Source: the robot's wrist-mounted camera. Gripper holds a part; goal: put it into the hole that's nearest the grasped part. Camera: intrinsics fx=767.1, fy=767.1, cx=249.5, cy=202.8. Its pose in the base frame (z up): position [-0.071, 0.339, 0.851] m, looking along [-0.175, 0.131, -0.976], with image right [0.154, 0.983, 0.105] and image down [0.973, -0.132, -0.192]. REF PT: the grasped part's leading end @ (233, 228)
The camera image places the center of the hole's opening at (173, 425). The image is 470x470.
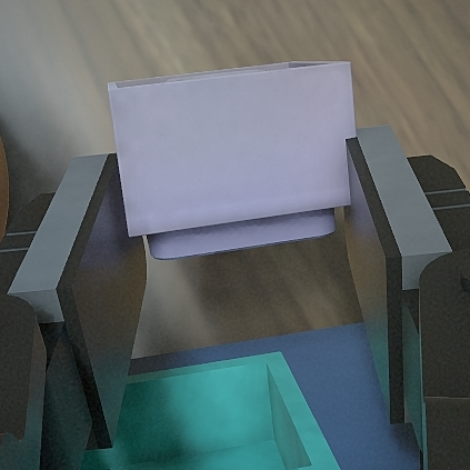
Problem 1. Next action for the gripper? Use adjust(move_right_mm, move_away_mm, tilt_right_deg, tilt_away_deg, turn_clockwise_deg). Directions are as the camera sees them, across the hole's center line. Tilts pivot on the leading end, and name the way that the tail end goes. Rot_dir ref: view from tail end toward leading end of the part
adjust(-12.2, -13.9, 0, -1, 2)
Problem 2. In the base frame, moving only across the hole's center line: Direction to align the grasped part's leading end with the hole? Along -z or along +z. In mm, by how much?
+z, 12.2 mm
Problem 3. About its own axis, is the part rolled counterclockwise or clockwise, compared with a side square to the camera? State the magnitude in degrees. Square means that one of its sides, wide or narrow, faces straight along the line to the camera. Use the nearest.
Counterclockwise, 8°
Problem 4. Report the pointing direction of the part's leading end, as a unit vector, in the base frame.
[0.93, 0.00, -0.37]
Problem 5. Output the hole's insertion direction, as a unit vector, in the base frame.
[0.92, 0.00, -0.38]
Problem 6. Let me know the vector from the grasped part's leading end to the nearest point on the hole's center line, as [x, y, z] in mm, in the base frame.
[5.1, -13.0, 12.2]
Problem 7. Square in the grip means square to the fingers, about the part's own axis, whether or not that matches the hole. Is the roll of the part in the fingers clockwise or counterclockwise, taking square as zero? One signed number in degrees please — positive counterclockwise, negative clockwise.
+12
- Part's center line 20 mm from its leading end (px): (218, 99)
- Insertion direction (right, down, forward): [0.10, 0.97, 0.21]
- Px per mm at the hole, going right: 7.1
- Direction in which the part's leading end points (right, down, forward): [0.11, 0.97, 0.20]
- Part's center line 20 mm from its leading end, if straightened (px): (219, 99)
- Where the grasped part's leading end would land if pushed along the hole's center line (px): (249, 372)
